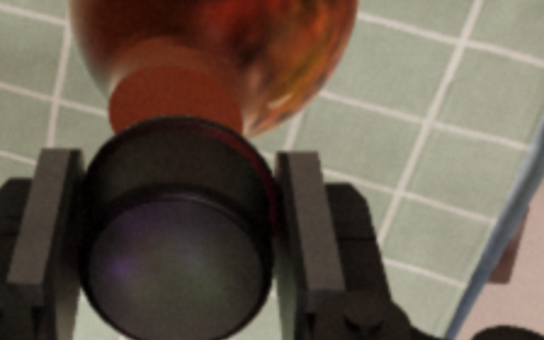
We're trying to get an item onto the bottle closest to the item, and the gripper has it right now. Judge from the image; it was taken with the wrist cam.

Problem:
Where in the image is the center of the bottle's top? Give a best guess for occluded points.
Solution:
(174, 120)

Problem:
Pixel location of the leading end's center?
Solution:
(179, 202)

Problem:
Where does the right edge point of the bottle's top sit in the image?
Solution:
(242, 139)

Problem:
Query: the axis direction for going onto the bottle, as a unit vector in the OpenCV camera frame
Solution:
[0.22, -0.56, 0.80]

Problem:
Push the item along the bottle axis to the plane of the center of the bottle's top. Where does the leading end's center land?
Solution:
(202, 111)

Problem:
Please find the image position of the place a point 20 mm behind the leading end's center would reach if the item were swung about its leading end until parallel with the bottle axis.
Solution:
(156, 291)

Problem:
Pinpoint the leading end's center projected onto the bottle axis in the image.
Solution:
(148, 211)

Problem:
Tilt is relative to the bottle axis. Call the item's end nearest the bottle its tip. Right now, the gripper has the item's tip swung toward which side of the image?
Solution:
Left

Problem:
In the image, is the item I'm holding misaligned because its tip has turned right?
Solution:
No

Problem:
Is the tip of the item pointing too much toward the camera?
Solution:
No

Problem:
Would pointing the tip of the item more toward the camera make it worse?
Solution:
No

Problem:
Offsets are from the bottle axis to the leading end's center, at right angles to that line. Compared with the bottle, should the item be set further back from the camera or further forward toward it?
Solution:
Further back

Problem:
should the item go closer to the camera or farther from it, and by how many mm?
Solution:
farther from the camera, 4.2 mm
